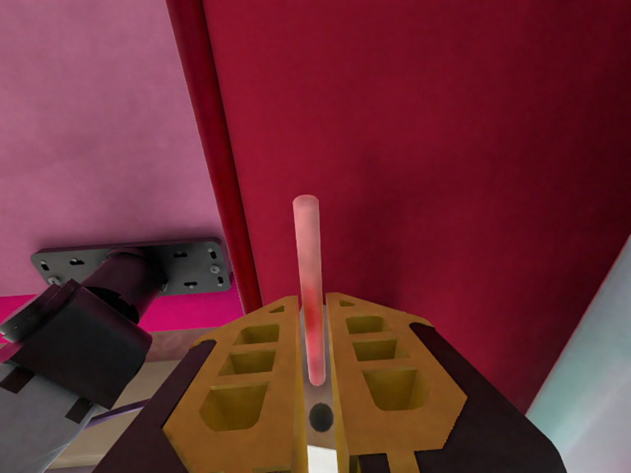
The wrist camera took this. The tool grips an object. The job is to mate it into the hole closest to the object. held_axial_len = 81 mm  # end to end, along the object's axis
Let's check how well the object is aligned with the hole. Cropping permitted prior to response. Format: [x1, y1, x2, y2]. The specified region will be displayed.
[270, 323, 420, 473]
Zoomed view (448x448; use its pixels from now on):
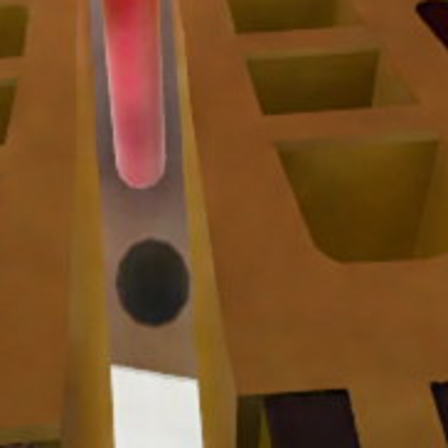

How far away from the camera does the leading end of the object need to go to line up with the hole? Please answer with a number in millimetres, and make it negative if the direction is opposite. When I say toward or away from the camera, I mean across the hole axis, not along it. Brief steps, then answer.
Leading end at (140, 164), hole at (152, 281)
Gap along the axis ≈ 4.1 mm
Pushed straight in, it lands at (142, 180)
Its miss has a component of 100.6 px further from the camera
Scale that way ≈ 7.49 px/mm
Offset = 100.6 / 7.49 = 13.4 mm
Answer: -13.4

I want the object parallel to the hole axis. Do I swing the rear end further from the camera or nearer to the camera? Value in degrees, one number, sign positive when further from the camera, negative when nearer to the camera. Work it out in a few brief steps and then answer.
Leading end at (140, 164)
30 mm back along its center line: (131, 19)
If it were straight, that would be at (129, 19)
The difference has a component of 0.3 px nearer to the camera
At about 6.49 px/mm, that's 0.3 / 6.49 = 0.0 mm
Its rear end leans asin(0.0 / 30) = 0° that way
Answer: 0

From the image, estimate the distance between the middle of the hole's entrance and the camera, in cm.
12.5 cm

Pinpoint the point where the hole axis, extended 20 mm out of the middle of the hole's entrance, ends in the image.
(145, 192)

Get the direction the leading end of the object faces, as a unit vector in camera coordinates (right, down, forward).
[0.04, 0.86, 0.50]
